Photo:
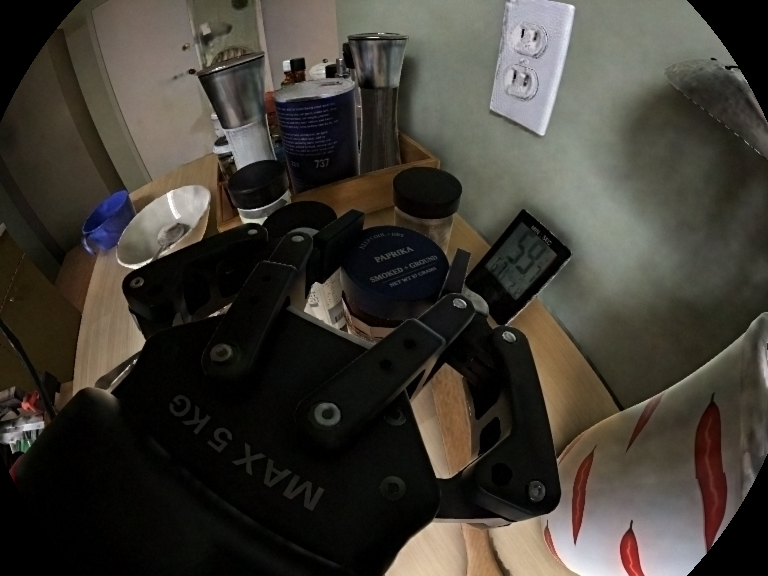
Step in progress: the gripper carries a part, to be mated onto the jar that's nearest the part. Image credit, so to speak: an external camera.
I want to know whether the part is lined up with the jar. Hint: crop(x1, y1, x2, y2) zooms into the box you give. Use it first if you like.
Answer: crop(330, 220, 500, 390)
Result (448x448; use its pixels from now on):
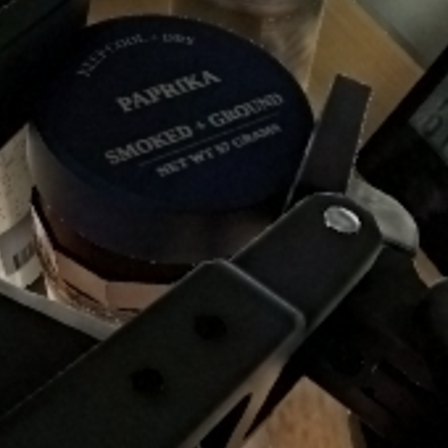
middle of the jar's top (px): (148, 182)
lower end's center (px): (164, 152)
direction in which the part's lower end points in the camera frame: [-0.13, 0.65, 0.75]
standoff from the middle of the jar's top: 5.8 mm
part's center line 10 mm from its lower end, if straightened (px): (165, 115)
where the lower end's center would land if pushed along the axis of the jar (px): (163, 171)

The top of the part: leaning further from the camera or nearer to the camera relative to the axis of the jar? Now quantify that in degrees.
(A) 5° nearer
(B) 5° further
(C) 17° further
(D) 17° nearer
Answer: B

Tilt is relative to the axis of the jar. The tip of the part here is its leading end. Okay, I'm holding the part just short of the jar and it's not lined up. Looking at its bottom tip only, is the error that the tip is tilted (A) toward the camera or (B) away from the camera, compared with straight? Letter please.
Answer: A

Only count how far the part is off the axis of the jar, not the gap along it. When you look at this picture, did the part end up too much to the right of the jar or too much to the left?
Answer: right

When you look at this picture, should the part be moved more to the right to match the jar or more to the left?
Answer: left

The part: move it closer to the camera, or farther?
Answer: Closer

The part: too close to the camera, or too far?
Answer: Too far
